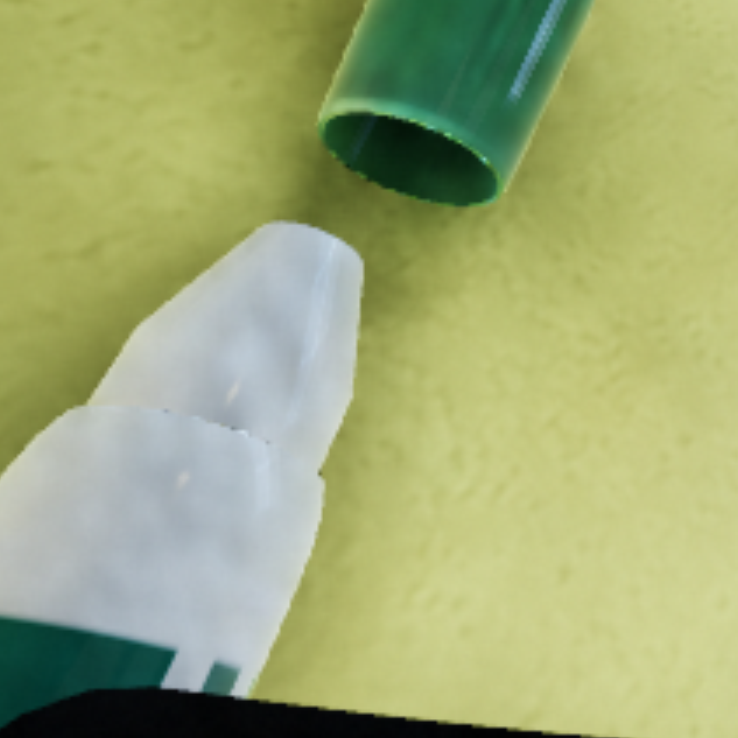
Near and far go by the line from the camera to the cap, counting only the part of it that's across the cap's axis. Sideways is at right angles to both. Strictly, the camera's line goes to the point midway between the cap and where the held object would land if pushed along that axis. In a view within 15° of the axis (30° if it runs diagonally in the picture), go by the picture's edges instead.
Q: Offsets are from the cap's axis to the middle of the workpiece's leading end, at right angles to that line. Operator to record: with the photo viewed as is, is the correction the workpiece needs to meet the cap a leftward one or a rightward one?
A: Rightward
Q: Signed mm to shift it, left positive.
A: -4 mm
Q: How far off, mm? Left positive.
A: 4 mm
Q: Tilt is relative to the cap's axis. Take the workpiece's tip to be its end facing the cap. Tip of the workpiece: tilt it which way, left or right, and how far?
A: 1.9° to the left
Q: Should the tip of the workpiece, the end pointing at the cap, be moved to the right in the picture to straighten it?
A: No
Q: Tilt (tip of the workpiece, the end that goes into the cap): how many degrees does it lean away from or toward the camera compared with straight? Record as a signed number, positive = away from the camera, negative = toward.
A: 9.4°
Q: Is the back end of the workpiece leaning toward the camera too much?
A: Yes
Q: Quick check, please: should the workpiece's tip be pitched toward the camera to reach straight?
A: Yes
